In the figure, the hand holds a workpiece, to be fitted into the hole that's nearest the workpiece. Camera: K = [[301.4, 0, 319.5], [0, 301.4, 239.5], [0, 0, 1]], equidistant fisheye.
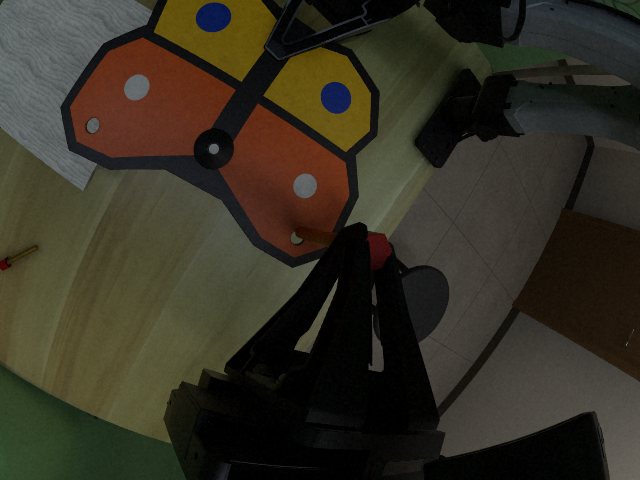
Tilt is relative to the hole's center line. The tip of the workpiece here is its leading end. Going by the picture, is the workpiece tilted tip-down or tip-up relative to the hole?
tip-down
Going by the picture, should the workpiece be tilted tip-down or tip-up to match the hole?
tip-up
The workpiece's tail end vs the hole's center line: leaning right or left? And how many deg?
6° right
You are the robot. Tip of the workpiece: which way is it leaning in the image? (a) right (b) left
b
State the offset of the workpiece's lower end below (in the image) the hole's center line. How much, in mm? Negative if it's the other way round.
-5.2
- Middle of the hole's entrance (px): [297, 238]
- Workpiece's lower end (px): [300, 231]
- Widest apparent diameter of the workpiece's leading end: 12 px
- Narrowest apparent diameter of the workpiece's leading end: 11 px
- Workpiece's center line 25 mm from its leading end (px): [316, 236]
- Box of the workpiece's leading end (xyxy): [294, 225, 305, 237]
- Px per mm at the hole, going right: 1.4
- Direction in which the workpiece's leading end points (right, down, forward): [-0.44, -0.13, 0.89]
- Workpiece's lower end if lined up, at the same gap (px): [299, 239]
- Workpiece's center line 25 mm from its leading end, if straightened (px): [312, 242]
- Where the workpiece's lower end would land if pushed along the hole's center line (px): [298, 230]
